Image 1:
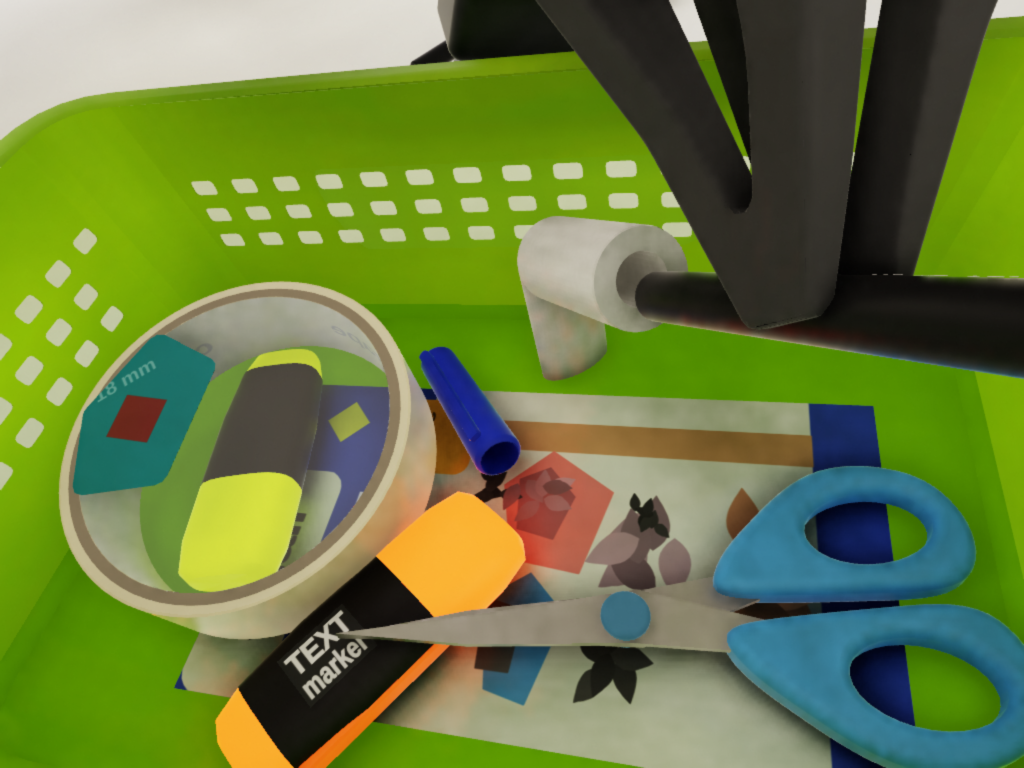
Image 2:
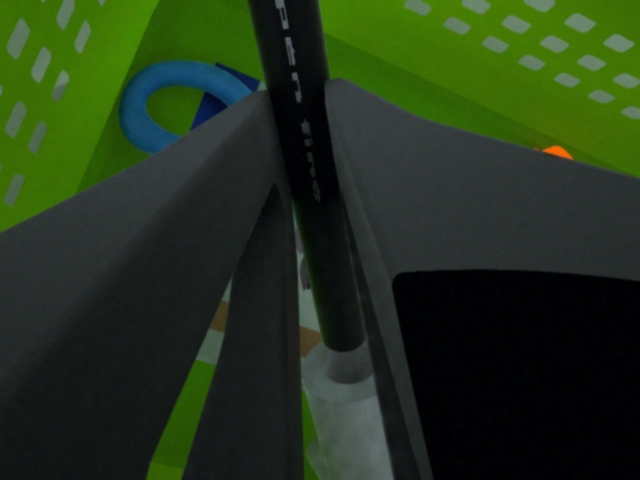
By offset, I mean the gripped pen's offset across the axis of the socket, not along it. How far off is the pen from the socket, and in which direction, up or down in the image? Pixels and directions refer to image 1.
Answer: 2.4 mm down
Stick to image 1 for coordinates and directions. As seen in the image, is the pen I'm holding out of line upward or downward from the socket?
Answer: downward
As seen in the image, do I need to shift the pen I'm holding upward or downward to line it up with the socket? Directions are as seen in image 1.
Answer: upward
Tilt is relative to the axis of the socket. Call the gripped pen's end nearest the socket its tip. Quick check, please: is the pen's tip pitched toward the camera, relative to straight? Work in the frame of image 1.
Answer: No
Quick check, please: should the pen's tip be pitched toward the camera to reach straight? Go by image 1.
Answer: Yes
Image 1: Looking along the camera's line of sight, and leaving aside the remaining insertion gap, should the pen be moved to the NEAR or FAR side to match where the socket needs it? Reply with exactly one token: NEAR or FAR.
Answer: NEAR
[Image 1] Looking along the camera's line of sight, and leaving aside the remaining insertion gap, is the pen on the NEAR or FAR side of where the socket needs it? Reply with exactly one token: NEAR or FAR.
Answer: FAR
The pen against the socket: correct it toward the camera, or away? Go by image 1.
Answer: toward the camera
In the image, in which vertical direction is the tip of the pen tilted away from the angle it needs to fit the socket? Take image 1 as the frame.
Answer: Down
